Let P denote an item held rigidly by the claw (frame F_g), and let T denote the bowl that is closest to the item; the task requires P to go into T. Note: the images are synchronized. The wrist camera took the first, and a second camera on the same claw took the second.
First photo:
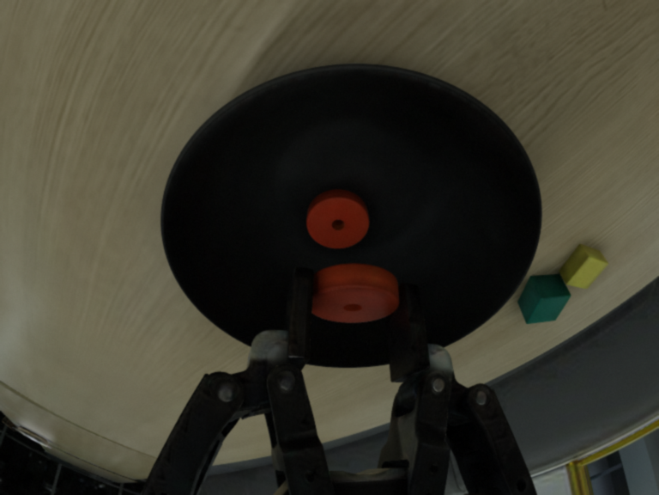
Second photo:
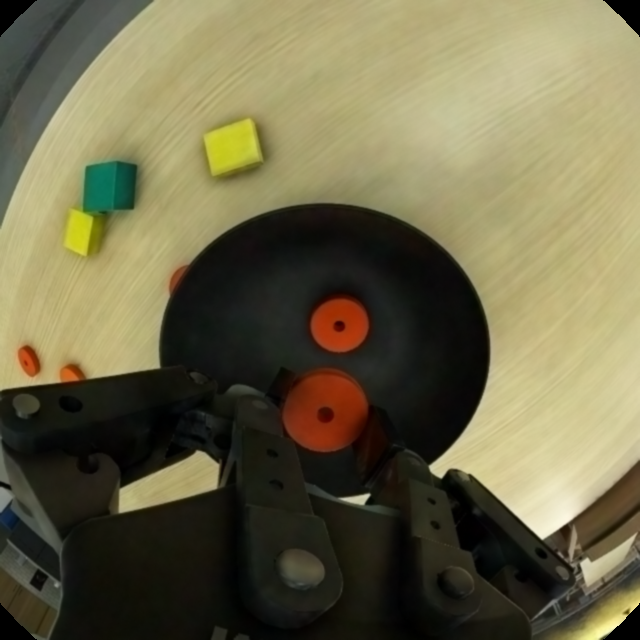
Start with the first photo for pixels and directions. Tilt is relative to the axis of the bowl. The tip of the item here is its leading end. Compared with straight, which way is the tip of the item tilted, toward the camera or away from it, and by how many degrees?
Toward the camera, 16°
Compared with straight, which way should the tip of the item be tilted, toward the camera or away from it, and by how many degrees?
Away from the camera, 16°
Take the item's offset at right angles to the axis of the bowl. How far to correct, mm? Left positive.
-1 mm
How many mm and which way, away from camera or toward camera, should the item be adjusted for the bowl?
1 mm away from the camera.
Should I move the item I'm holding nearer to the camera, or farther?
I should move it farther.
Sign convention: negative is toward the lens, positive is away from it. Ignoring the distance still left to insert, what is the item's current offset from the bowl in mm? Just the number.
-1
